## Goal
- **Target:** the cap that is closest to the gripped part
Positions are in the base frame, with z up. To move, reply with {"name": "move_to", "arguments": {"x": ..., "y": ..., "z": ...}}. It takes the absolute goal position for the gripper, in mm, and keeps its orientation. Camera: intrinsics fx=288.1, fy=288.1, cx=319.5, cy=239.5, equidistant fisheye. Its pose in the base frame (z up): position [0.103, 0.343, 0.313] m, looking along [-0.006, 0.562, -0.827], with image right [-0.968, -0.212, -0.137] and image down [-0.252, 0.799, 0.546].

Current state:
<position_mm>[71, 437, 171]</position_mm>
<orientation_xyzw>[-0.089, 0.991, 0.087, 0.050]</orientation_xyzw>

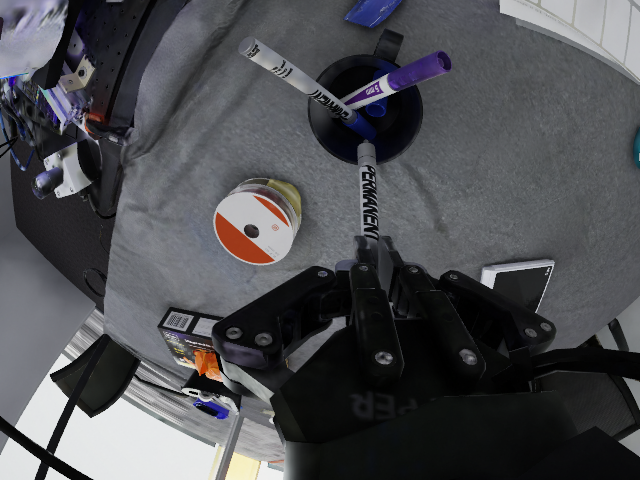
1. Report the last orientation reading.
[-0.089, 0.991, 0.087, 0.050]
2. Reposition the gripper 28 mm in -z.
{"name": "move_to", "arguments": {"x": 71, "y": 437, "z": 143}}
